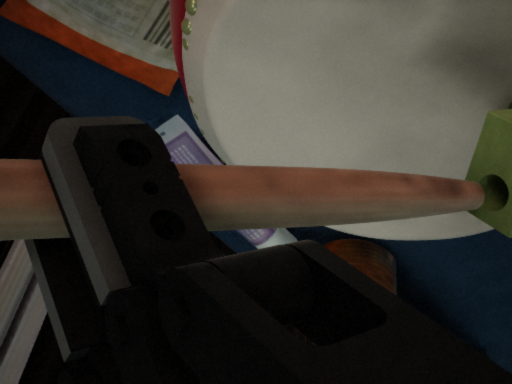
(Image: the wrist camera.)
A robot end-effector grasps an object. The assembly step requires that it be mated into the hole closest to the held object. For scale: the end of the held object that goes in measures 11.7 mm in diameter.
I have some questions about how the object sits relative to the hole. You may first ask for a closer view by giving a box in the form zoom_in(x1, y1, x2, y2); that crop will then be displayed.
zoom_in(352, 110, 512, 270)
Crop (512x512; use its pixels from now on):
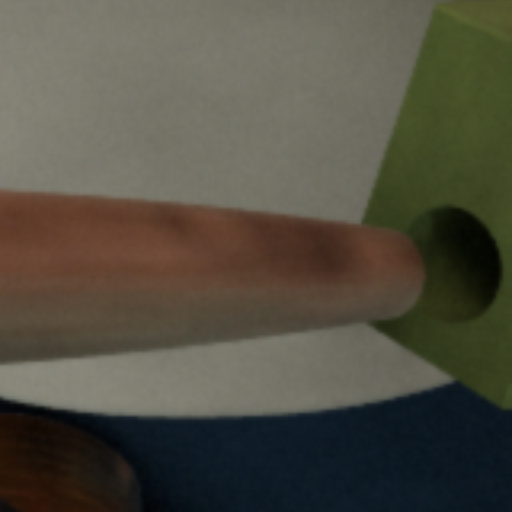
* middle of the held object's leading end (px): (393, 273)
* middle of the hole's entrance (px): (449, 264)
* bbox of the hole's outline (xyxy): [399, 206, 501, 323]
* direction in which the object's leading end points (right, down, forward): [0.82, 0.00, 0.57]
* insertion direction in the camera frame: [0.85, -0.13, 0.52]
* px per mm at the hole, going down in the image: 9.5
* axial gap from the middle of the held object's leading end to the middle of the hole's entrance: 0.0088 m
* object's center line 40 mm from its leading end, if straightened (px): (108, 329)
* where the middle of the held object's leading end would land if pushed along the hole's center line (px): (448, 263)
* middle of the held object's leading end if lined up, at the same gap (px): (394, 275)
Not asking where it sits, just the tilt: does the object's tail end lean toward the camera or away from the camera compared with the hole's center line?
toward
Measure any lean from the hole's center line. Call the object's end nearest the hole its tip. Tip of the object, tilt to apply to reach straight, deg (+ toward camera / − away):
4°
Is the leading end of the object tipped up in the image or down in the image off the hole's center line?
down
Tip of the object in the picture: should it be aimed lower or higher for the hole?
higher
